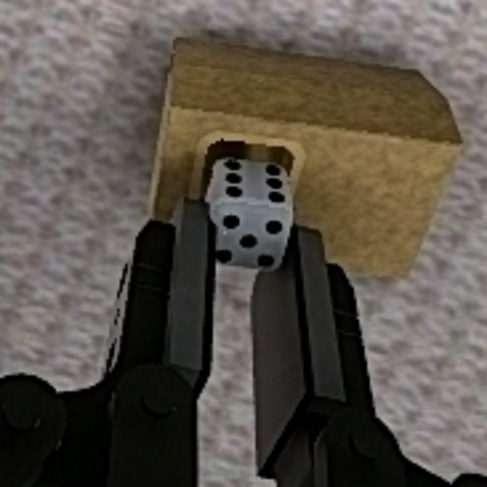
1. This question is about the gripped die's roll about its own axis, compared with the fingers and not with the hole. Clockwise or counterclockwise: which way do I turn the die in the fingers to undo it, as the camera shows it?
clockwise
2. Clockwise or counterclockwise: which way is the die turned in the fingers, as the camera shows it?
counterclockwise
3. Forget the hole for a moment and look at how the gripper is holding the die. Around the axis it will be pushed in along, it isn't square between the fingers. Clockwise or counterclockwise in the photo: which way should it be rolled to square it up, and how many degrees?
clockwise, 9 degrees
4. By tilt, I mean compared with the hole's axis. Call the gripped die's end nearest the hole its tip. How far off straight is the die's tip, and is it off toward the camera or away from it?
8°, away from the camera
